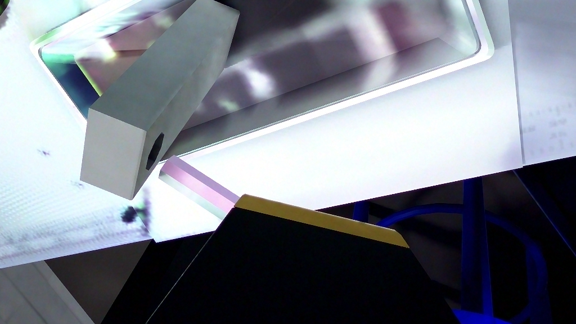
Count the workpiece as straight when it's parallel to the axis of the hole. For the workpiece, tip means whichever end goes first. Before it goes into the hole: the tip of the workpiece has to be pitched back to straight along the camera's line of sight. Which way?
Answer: Toward the lens
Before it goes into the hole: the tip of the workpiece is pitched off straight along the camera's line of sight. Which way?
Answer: Away from the lens
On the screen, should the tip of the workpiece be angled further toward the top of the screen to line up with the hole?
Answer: No
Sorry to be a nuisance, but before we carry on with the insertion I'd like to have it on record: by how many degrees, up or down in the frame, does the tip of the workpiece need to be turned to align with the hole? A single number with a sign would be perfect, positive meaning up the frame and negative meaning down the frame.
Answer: -10°
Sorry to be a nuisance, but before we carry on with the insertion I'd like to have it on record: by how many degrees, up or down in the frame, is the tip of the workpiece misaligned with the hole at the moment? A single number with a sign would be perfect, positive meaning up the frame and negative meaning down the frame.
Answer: +10°
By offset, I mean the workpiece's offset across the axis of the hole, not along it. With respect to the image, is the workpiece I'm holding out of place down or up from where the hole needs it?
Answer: down
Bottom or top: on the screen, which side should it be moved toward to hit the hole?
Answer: top
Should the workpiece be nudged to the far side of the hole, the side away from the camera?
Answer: No
